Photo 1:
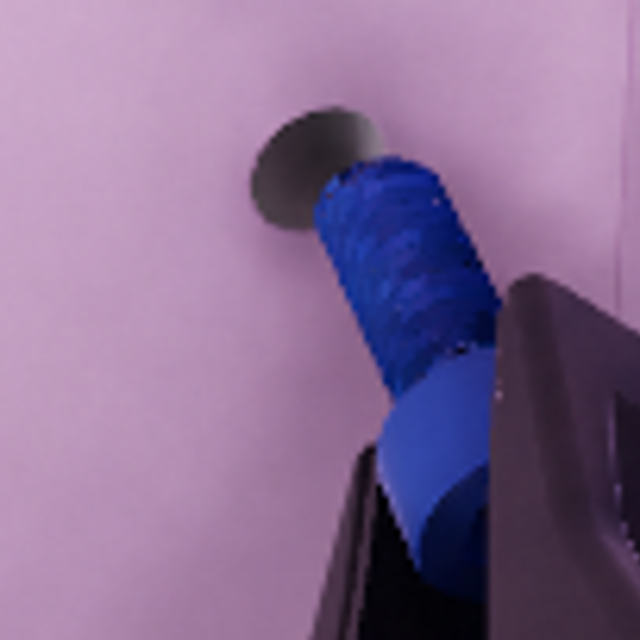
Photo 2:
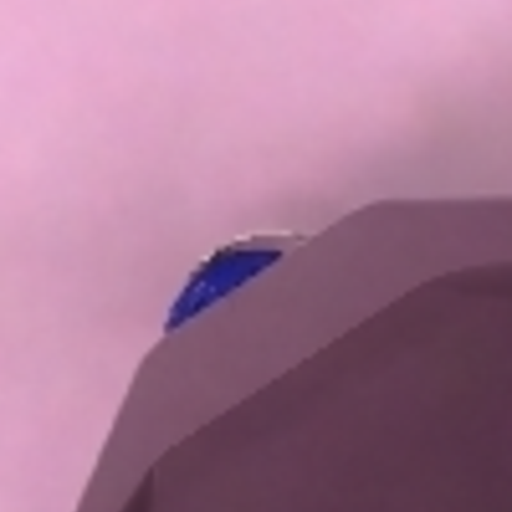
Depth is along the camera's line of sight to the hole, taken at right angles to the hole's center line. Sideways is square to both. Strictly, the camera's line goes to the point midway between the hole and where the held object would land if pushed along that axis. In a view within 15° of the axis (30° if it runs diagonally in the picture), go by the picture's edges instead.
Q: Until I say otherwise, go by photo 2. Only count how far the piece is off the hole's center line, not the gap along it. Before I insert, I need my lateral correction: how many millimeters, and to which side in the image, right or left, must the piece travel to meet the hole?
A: 2 mm, right

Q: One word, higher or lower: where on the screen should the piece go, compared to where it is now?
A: lower

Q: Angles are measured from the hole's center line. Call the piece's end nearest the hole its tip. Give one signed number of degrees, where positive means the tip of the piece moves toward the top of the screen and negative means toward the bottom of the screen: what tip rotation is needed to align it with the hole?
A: -8

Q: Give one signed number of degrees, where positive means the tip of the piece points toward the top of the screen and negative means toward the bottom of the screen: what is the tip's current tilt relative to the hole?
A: 8
